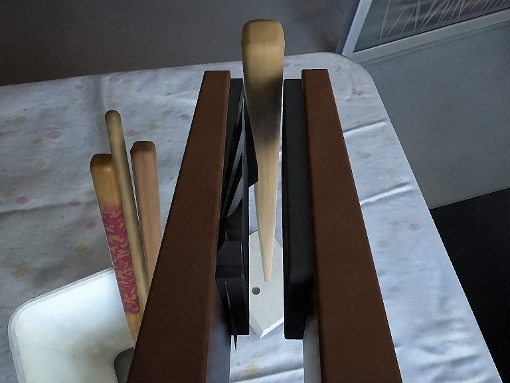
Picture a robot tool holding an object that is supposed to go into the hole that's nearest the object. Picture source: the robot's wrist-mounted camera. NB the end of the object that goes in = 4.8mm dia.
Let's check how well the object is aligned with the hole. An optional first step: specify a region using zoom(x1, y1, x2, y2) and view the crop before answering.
zoom(210, 230, 310, 330)
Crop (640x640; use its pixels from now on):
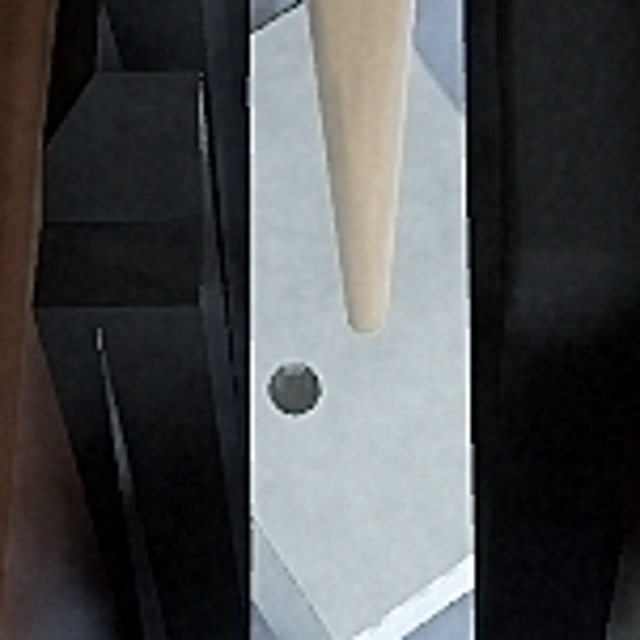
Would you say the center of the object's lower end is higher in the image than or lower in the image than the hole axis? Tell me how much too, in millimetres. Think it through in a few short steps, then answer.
Leading end at [367, 317], hole at [294, 389]
Gap along the axis ≈ 18.0 mm
Pushed straight in, it lands at [351, 359]
Its miss has a component of 30.9 px toward the top of the picture
Scale that way ≈ 8.83 px/mm
Offset = 30.9 / 8.83 = 3.5 mm
=> higher, 3.5 mm
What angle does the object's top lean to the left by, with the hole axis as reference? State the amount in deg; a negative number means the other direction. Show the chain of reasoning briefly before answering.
Leading end at [367, 317]
50 mm back along its center line: [365, 230]
If it were straight, that would be at [419, 173]
The difference has a component of 54.0 px to the left
At about 10.87 px/mm, that's 54.0 / 10.87 = 5.0 mm
Its top leans asin(5.0 / 50) = 6° that way, so its leading end points to the right
=> 6
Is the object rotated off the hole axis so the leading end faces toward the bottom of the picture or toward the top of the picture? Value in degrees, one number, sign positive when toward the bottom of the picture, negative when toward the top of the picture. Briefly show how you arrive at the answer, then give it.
Leading end at [367, 317]
50 mm back along its center line: [365, 230]
If it were straight, that would be at [419, 173]
The difference has a component of 56.5 px toward the bottom of the picture
At about 10.64 px/mm, that's 56.5 / 10.64 = 5.3 mm
Its top leans asin(5.3 / 50) = 6° that way, so its leading end points toward the top of the picture
=> -6
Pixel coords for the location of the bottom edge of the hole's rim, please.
[294, 416]
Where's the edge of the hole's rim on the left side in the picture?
[267, 388]
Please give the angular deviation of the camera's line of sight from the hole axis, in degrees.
14°
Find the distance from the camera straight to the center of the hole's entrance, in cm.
32.3 cm
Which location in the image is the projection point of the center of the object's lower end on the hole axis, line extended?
[306, 348]
